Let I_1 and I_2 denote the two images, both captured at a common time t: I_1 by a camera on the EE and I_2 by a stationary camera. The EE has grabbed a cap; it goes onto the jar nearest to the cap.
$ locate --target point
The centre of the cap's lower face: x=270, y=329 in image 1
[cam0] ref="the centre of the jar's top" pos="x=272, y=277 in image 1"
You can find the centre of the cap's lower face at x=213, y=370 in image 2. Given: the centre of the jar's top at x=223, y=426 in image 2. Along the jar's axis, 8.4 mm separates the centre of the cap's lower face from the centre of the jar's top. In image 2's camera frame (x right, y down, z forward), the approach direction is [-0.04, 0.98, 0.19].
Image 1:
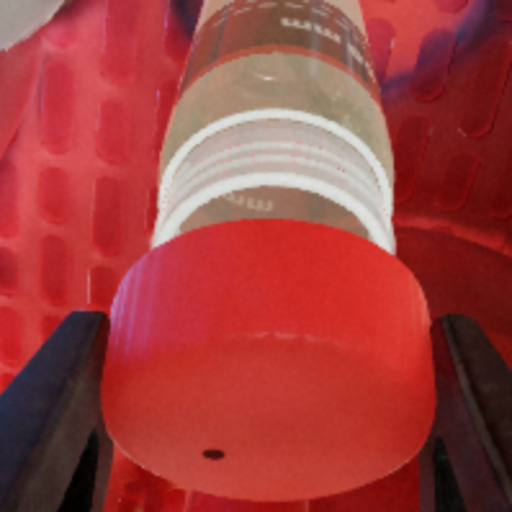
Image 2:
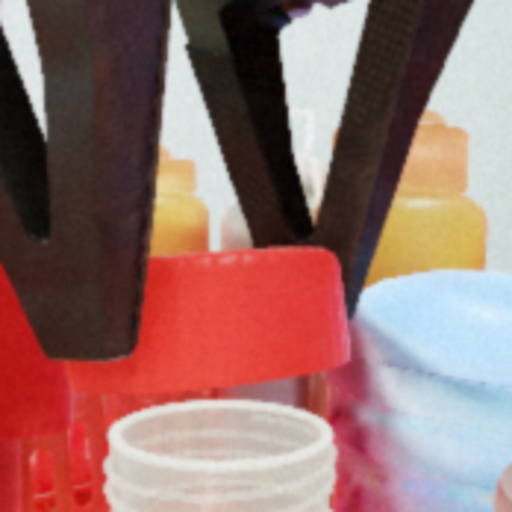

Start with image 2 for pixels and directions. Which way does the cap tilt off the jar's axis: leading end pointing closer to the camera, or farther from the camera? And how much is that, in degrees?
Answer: closer, 6°
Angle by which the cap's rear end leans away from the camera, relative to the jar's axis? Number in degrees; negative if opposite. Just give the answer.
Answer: 6
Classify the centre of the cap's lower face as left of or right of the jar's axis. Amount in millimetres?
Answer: left, 1.5 mm
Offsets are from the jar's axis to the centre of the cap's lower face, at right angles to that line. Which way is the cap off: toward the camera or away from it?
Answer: Away from the camera, 1.8 mm.
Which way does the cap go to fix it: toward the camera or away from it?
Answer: Toward the camera, 1.8 mm.
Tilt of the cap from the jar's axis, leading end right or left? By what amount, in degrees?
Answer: right, 6°
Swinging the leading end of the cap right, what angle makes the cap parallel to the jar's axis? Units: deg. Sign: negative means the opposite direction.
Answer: -6
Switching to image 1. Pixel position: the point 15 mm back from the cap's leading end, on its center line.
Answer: x=267, y=422
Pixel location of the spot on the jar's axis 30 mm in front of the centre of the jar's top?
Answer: x=265, y=442
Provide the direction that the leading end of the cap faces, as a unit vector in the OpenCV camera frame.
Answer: [0.03, -0.54, 0.84]
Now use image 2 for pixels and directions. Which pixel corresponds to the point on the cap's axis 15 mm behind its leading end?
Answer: x=203, y=273
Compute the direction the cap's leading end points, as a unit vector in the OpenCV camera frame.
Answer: [0.09, 0.99, 0.10]
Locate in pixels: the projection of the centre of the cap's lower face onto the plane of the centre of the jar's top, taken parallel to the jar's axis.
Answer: x=213, y=423
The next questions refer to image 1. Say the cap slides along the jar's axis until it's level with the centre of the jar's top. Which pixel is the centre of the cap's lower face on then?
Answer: x=271, y=289
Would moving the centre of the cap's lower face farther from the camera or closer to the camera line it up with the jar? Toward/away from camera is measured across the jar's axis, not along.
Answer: closer
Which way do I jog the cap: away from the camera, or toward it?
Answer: toward
